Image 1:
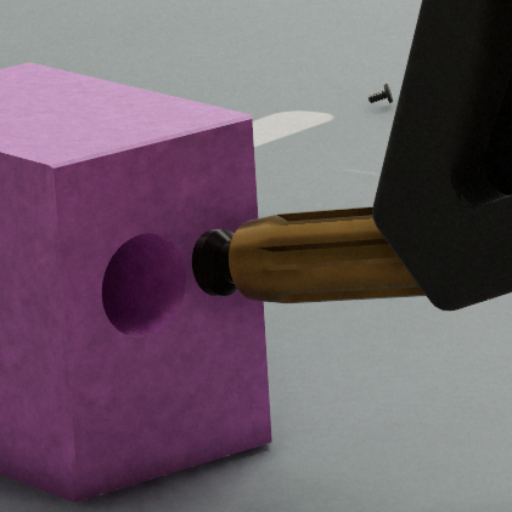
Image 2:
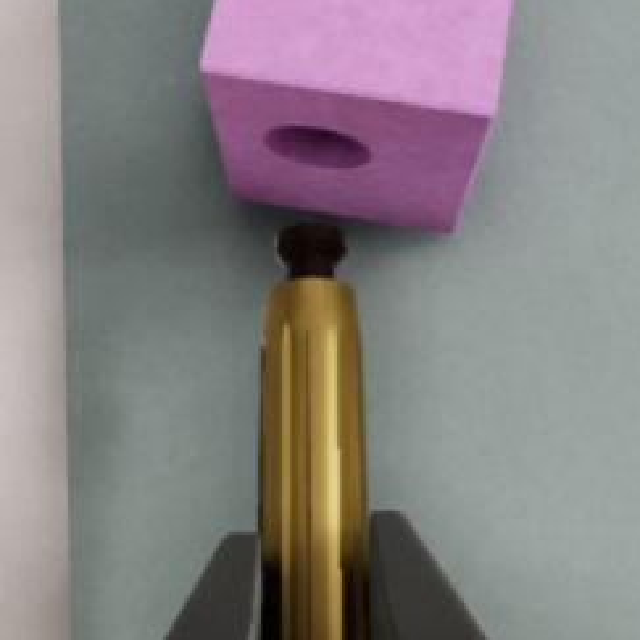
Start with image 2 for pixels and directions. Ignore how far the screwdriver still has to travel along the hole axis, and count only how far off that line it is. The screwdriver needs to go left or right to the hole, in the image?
Left
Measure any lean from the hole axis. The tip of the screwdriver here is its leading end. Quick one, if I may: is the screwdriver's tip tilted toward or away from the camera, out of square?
Away
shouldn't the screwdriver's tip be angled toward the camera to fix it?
yes
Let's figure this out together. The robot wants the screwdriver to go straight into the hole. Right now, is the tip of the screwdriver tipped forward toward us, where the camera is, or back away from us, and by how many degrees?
Back away from us, 12 degrees.
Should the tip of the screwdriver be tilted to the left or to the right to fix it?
The tip should be tilted to the right.
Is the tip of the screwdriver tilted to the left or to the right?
The tip is tilted to the left.
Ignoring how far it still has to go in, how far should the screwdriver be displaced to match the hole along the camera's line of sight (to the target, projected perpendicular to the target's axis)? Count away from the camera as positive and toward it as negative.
+4.8 mm
